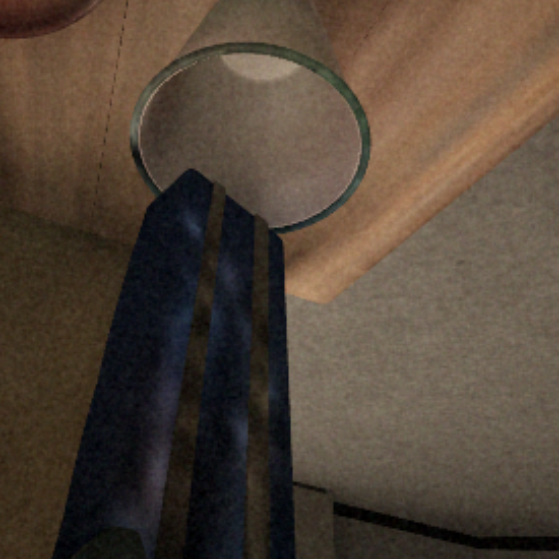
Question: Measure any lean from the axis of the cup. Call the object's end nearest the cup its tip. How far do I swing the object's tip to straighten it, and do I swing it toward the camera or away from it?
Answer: 8°, toward the camera
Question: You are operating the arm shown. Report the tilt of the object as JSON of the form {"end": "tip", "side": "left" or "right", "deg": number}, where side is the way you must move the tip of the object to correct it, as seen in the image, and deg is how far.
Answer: {"end": "tip", "side": "right", "deg": 2}
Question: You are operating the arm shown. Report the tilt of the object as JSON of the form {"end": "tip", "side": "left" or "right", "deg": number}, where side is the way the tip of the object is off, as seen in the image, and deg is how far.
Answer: {"end": "tip", "side": "left", "deg": 2}
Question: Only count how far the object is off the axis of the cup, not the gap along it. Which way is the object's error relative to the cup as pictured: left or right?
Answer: Left
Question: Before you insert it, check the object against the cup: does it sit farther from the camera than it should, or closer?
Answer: Farther
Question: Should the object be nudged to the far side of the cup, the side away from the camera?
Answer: No
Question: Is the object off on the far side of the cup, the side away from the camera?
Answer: Yes
